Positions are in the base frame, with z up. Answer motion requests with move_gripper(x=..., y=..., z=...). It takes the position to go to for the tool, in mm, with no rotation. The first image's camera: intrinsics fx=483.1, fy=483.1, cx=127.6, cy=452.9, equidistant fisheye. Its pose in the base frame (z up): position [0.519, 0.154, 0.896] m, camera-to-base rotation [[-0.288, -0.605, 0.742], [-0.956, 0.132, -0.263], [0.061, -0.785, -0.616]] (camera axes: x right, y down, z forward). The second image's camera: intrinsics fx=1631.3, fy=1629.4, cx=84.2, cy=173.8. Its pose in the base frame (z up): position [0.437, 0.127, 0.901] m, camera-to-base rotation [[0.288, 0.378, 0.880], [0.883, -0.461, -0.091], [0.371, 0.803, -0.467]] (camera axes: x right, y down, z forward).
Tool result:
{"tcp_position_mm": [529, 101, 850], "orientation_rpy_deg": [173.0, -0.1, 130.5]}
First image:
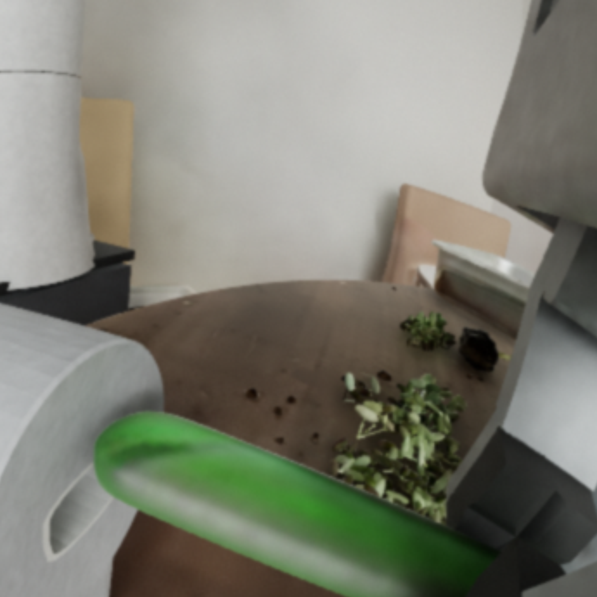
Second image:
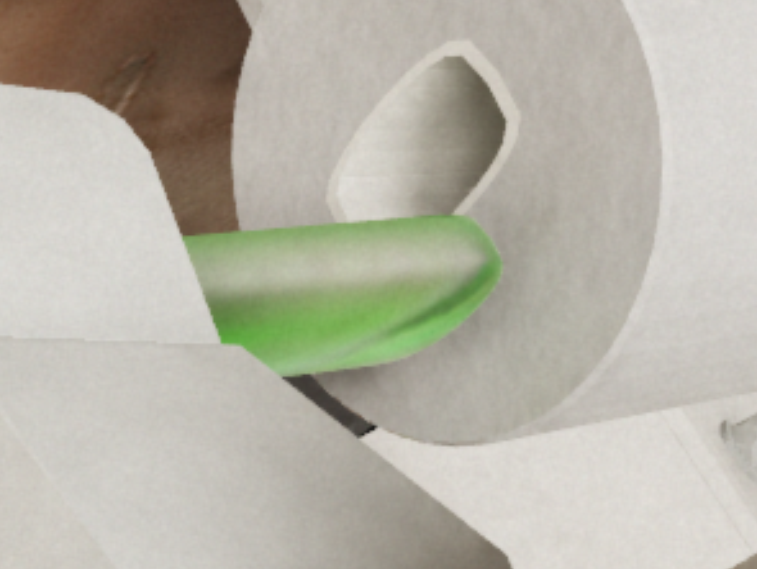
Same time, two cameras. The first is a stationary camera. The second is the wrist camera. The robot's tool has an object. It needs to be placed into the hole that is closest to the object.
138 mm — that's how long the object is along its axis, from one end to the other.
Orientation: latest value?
[173.0, -0.1, 130.5]
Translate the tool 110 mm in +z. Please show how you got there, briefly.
Now at [529, 101, 850]
Move by [0, 0, 110]
x: 529 + 0 = 529
y: 101 + 0 = 101
z: 850 + 110 = 960
So: move_gripper(x=529, y=101, z=960)
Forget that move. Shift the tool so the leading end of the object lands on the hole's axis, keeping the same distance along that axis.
move_gripper(x=529, y=101, z=837)
